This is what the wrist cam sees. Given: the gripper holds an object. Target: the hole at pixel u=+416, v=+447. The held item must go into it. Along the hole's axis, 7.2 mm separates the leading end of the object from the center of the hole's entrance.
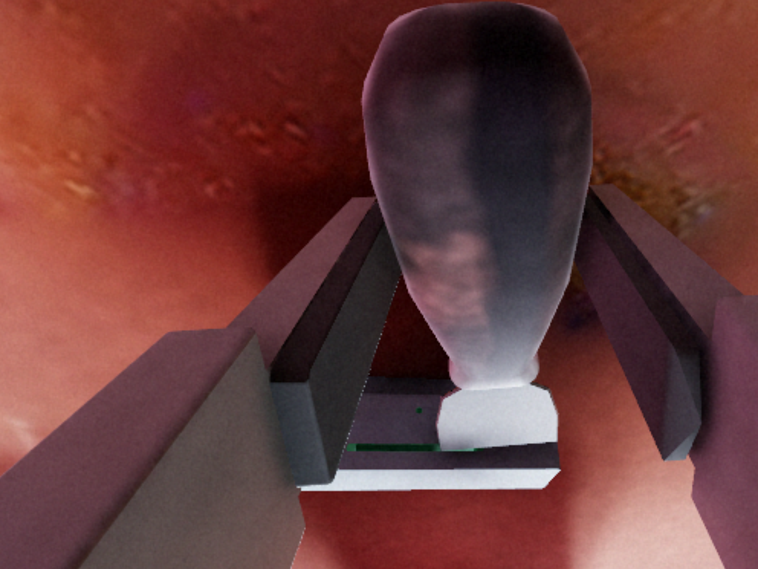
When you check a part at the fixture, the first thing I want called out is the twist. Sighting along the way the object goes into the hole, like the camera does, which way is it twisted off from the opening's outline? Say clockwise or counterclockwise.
counterclockwise
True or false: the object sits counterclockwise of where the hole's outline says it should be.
True.
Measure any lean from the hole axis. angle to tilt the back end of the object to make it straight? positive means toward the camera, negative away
-9°
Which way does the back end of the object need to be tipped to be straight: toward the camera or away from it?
The back end needs to be tipped away from the camera.
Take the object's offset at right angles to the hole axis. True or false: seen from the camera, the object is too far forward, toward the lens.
False
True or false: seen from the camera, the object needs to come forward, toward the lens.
True
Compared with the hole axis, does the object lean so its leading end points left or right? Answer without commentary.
right
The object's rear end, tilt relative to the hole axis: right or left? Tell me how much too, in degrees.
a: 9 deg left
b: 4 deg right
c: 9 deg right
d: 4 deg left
a
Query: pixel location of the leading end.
(498, 444)
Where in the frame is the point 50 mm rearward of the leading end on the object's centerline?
(496, 411)
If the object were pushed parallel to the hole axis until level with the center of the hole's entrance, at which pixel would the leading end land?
(496, 450)
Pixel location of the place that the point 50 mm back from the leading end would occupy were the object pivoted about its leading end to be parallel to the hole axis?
(524, 398)
